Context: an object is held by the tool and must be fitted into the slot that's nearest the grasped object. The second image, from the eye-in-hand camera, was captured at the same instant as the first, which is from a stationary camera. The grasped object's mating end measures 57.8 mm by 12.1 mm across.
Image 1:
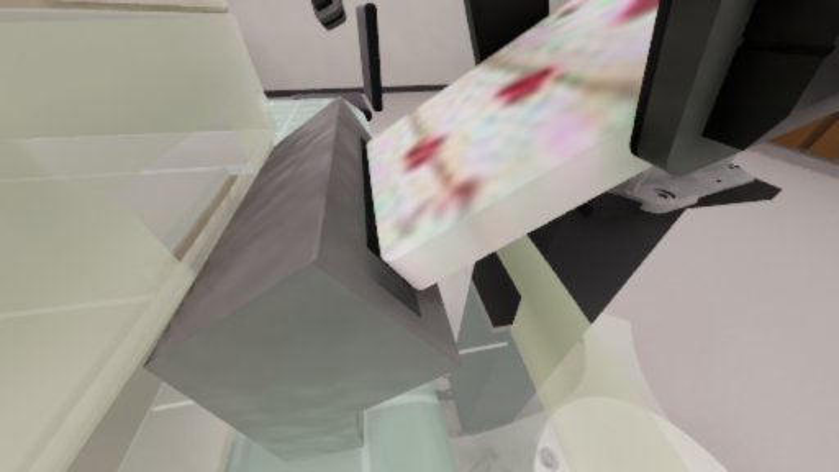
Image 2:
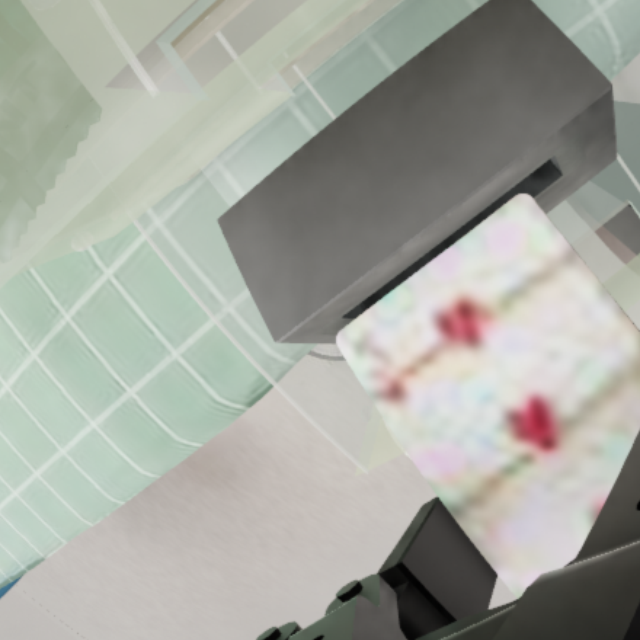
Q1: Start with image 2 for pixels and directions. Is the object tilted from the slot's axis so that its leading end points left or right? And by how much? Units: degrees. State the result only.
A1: Left, 1°

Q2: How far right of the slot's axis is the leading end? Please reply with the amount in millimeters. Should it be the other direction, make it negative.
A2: -7.8

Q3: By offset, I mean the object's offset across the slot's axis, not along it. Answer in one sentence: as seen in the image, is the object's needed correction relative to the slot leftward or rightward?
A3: Its needed correction is rightward.

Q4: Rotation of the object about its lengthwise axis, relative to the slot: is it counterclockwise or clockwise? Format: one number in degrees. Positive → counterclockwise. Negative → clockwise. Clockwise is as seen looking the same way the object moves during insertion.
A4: 1
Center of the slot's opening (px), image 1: (380, 194)
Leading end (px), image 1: (383, 201)
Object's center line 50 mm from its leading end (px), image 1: (554, 93)
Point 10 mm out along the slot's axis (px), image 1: (407, 176)
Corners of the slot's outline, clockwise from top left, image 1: (360, 135), (386, 168), (411, 287), (367, 247)
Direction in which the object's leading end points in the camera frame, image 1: [-0.85, 0.50, 0.19]
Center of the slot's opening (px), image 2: (455, 245)
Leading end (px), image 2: (431, 268)
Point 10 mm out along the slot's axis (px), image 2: (478, 279)
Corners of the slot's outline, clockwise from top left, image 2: (340, 317), (554, 155), (563, 175), (370, 320)
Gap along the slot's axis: 1.4 mm
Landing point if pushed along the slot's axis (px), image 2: (427, 263)
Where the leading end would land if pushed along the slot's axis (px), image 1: (379, 204)
